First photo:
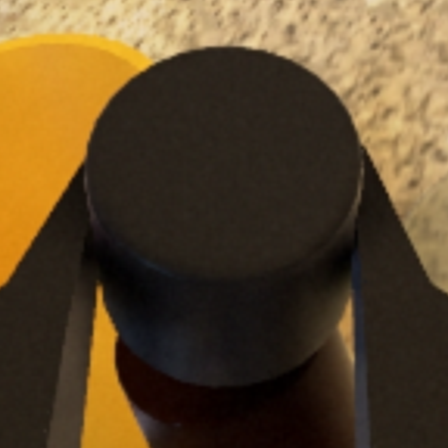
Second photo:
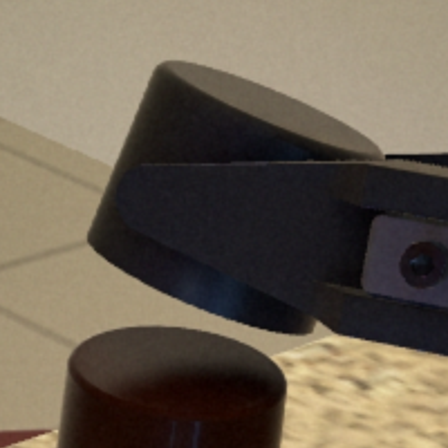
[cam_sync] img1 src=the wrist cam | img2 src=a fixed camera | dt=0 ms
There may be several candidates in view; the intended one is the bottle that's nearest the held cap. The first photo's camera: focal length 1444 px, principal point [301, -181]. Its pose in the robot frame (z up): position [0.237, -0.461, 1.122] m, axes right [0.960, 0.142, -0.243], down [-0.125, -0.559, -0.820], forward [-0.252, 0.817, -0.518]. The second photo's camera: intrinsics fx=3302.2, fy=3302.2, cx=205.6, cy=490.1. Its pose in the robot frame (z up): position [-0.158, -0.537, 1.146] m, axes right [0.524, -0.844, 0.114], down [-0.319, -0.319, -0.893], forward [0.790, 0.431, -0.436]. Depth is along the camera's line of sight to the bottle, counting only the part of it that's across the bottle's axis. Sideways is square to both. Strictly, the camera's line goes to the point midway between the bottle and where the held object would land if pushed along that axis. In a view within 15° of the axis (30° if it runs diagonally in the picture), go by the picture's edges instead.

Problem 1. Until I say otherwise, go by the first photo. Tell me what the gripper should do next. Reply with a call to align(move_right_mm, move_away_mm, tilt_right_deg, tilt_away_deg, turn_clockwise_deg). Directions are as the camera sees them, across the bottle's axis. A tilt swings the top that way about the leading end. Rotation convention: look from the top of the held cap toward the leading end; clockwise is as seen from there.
align(-3.8, 1.5, -10, 15, 0)
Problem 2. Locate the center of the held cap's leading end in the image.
[227, 264]
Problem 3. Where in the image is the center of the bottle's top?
[218, 323]
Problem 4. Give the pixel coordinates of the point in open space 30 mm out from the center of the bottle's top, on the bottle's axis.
[147, 157]
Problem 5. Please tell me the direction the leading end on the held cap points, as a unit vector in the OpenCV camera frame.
[-0.02, 0.73, 0.68]
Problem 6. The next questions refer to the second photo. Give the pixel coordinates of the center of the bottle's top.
[178, 367]
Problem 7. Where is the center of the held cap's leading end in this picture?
[200, 282]
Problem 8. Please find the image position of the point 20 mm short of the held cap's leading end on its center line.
[261, 136]
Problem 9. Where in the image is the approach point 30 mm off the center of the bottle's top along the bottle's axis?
[205, 144]
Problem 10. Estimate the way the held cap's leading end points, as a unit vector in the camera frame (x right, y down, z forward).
[-0.38, 0.89, 0.25]
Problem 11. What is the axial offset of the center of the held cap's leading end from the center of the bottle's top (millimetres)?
10.4 mm
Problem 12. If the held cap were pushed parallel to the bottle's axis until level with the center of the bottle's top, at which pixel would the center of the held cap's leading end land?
[191, 357]
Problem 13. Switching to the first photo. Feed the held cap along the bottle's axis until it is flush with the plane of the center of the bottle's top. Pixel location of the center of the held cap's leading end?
[249, 319]
